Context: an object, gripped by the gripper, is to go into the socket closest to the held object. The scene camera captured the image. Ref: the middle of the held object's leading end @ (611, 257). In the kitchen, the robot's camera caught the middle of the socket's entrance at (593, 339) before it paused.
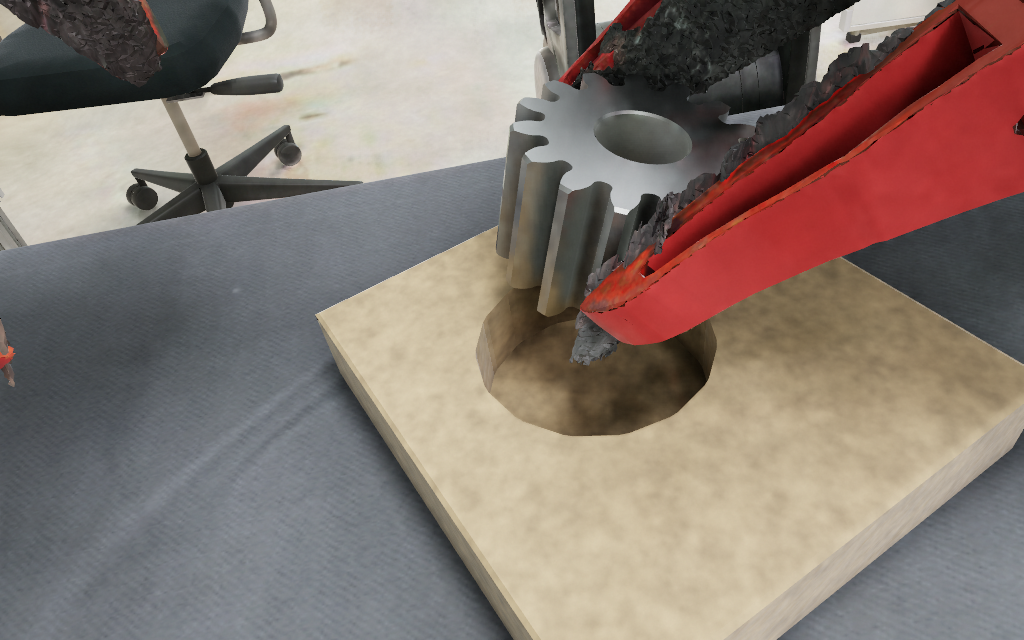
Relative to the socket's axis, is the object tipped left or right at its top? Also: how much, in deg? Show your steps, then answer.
Leading end at (611, 257)
20 mm back along its center line: (635, 164)
If it were straight, that would be at (607, 163)
The difference has a component of 28.2 px right
At about 6.21 px/mm, that's 28.2 / 6.21 = 4.5 mm
Its top leans asin(4.5 / 20) = 13° that way, so its leading end points left
So: 13 degrees right

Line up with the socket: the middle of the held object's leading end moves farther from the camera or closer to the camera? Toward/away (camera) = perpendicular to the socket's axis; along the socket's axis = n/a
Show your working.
Leading end at (611, 257), socket at (593, 339)
Gap along the axis ≈ 8.8 mm
Pushed straight in, it lands at (612, 292)
Its miss has a component of 45.8 px farther from the camera
Scale that way ≈ 3.79 px/mm
Offset = 45.8 / 3.79 = 12.1 mm
So: closer

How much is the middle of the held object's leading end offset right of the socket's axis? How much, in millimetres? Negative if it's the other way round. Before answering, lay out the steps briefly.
Leading end at (611, 257), socket at (593, 339)
Gap along the axis ≈ 8.8 mm
Pushed straight in, it lands at (612, 292)
Its miss has a component of 21.4 px right
Scale that way ≈ 5.45 px/mm
Offset = 21.4 / 5.45 = 3.9 mm
So: 3.9

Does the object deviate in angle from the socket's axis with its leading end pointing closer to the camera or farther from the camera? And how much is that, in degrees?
0 degrees
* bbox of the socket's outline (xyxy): [476, 262, 715, 435]
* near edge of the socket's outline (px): (597, 437)
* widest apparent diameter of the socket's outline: 239 px
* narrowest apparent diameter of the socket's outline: 173 px
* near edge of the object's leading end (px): (616, 341)
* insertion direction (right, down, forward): [0.12, 0.71, 0.70]
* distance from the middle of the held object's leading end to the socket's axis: 12.7 mm
